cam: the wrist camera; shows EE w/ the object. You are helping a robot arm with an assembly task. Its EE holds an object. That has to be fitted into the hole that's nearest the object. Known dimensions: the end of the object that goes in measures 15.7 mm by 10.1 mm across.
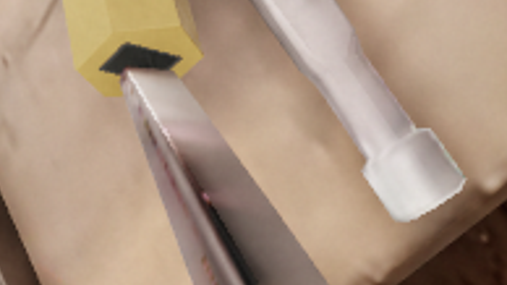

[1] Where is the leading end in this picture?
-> (146, 74)

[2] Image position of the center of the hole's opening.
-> (140, 63)

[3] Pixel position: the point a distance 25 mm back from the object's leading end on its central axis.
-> (180, 140)

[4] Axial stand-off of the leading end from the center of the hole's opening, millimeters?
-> 4.9 mm

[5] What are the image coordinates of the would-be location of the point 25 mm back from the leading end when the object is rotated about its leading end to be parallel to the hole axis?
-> (166, 160)

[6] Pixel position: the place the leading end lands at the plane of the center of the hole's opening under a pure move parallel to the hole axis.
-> (142, 59)

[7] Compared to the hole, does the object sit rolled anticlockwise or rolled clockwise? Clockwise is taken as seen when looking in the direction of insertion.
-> Anticlockwise

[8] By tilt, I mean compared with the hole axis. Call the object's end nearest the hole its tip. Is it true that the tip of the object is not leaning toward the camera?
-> Yes

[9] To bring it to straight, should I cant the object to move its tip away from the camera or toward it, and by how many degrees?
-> Tip toward the camera, 14.8°

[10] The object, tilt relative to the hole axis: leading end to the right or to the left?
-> Left

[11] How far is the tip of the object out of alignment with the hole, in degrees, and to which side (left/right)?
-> 9.7 degrees, left

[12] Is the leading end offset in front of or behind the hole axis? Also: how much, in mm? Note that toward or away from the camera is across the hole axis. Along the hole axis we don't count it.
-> 1.8 mm in front

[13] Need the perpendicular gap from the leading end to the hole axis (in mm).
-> 1.9
